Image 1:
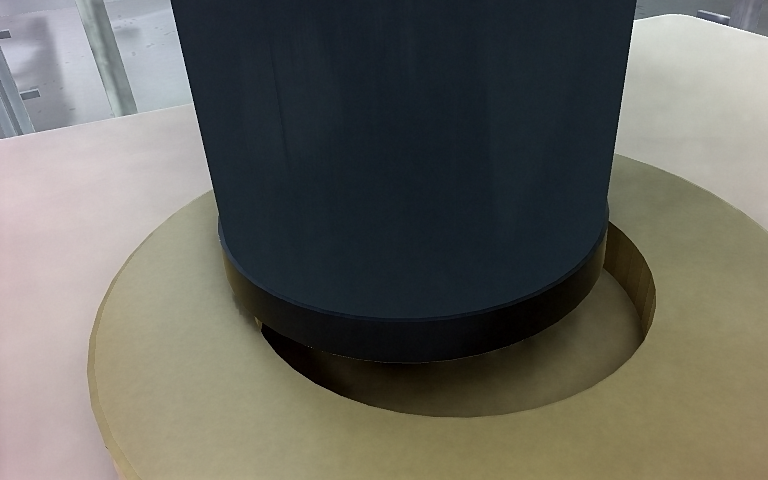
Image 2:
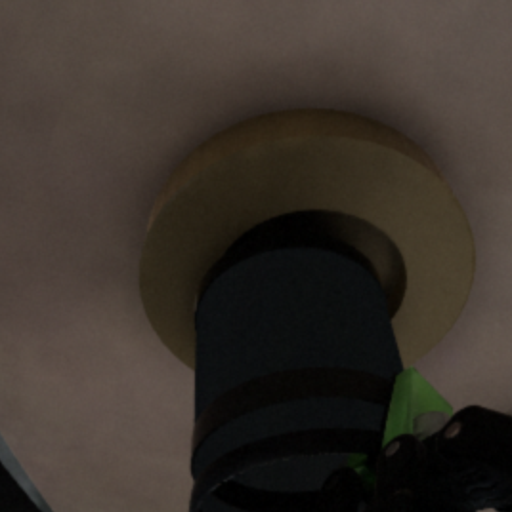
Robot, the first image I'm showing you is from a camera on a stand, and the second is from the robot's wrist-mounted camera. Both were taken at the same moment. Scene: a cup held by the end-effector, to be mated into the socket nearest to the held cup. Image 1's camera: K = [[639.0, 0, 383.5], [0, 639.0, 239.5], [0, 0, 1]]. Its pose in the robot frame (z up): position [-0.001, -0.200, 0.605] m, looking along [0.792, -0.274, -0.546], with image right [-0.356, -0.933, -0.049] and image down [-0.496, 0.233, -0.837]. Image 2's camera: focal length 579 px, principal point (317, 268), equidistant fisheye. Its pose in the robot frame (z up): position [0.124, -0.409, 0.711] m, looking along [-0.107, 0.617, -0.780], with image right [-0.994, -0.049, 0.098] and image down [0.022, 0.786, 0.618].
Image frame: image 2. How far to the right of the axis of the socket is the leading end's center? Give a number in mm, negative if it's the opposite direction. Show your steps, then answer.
Leading end at (290, 307), socket at (310, 292)
Gap along the axis ≈ 4.2 mm
Pushed straight in, it lands at (289, 300)
Its miss has a component of 22.0 px left
Scale that way ≈ 2.34 px/mm
Offset = 22.0 / 2.34 = 9.4 mm
Final answer: -9.4
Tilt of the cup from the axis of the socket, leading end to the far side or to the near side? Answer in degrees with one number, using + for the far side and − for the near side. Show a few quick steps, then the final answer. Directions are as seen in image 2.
If it were straight, the cup would be seen about 42° from end-on
It's seen about 43° from end-on
Its back end leans 43 - 42 = 1° to the far side, so its leading end points to the near side
Final answer: -1
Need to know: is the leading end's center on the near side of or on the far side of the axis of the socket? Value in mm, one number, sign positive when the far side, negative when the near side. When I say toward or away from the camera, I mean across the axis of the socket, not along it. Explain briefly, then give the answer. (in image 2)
Image 2: leading end at (290, 307), socket at (310, 292)
Image 1: leading end at (411, 233), socket at (447, 265)
Let g be the gap along the axis, d the offset away from image 2's camera, and s the offset to the right in image 2
s ≈ -9.4 mm
In image 2 it looks 5.1 mm out along the axis: 0.66 g + 0.75 d + 0.02 s = 5.1
In image 1 it looks 6.9 mm out along the axis: 0.81 g - 0.31 d - 0.49 s = 6.9
Solving: g = 4.1 mm, d = 3.4 mm
Final answer: 3.4
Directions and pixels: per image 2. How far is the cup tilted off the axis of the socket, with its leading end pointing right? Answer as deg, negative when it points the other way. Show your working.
Leading end at (290, 307)
50 mm back along its center line: (301, 400)
If it were straight, that would be at (299, 399)
The difference has a component of 2.4 px right
At about 2.76 px/mm, that's 2.4 / 2.76 = 0.9 mm
Its back end leans asin(0.9 / 50) = 1° that way, so its leading end points left
Final answer: -1
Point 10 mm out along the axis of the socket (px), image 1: (447, 226)
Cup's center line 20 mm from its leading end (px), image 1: (408, 151)
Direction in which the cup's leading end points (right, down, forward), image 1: [0.06, 0.82, 0.57]
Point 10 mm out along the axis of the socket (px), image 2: (312, 308)
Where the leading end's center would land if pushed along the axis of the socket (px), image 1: (412, 249)
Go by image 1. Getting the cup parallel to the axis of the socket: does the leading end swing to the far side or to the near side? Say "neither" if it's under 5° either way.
neither
